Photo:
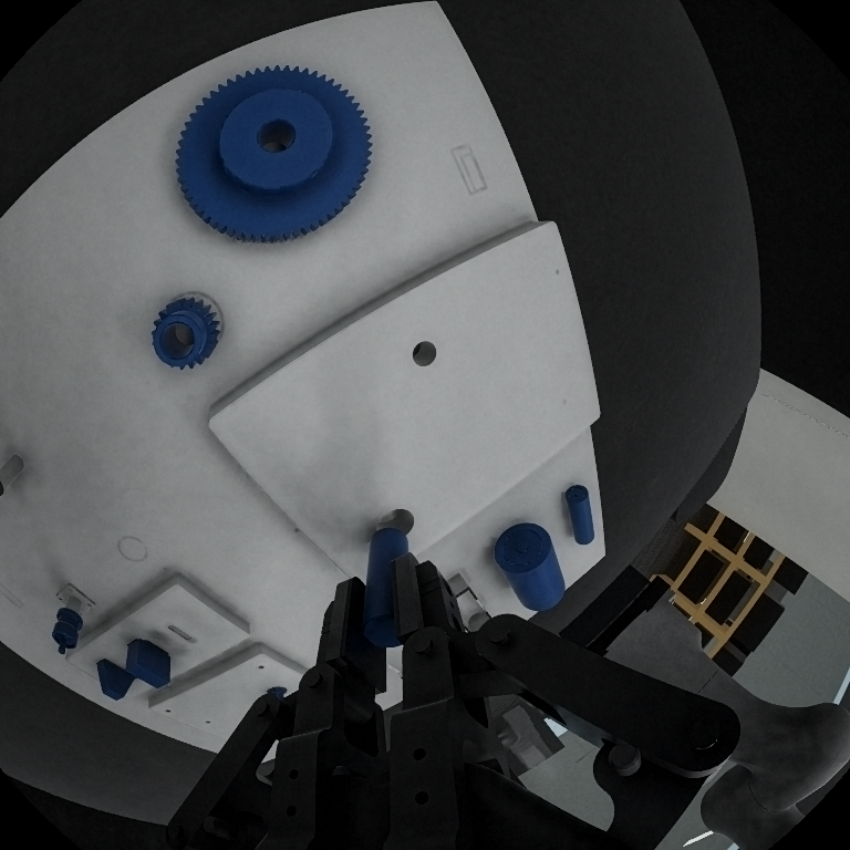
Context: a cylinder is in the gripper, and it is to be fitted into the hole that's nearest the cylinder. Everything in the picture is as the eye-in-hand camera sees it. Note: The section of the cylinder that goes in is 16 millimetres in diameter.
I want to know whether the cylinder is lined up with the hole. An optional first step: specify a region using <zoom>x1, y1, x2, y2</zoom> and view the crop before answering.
<zoom>320, 460, 530, 670</zoom>
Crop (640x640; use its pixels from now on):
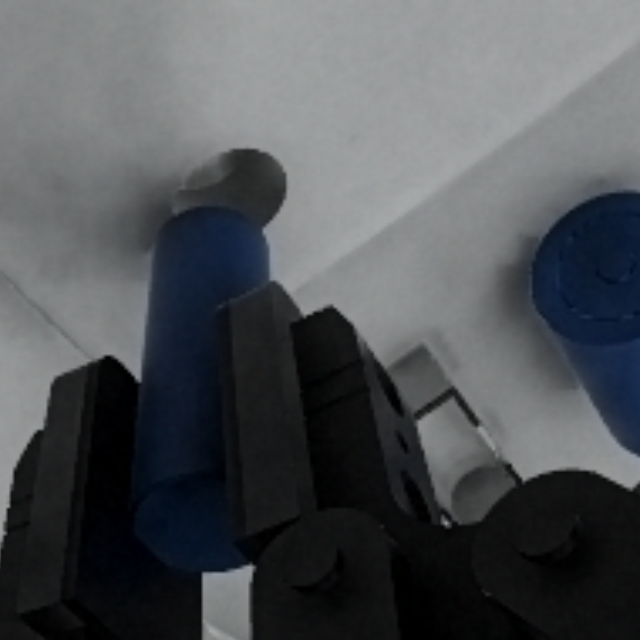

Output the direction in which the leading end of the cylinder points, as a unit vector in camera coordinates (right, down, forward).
[-0.07, -0.30, 0.95]

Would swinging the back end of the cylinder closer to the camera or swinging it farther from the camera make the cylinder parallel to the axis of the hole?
farther

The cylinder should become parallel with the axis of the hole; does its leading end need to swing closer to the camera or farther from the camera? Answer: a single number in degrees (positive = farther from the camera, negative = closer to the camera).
-14

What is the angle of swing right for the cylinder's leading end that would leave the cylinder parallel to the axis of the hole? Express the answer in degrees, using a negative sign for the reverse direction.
-16

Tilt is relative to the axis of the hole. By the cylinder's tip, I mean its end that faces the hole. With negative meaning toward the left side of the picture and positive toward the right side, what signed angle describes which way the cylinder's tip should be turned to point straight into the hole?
-16°

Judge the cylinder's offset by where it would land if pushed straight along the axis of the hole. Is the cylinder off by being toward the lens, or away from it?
Away from the lens, 1.3 mm.

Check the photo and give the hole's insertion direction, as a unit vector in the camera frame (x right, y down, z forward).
[-0.41, -0.38, 0.83]

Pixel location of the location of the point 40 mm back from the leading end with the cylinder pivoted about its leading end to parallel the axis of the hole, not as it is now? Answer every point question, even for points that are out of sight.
x=333, y=467

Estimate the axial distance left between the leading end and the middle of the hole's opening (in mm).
5.9 mm

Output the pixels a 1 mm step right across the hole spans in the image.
7.1

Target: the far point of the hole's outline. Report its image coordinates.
x=251, y=236

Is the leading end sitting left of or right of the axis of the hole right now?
left

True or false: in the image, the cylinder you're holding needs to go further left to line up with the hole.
False

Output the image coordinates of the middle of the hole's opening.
x=231, y=199

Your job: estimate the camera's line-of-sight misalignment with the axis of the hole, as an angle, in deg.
43 degrees

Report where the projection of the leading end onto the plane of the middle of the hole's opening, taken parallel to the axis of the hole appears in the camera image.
x=196, y=226

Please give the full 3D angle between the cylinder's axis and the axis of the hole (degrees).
21 degrees
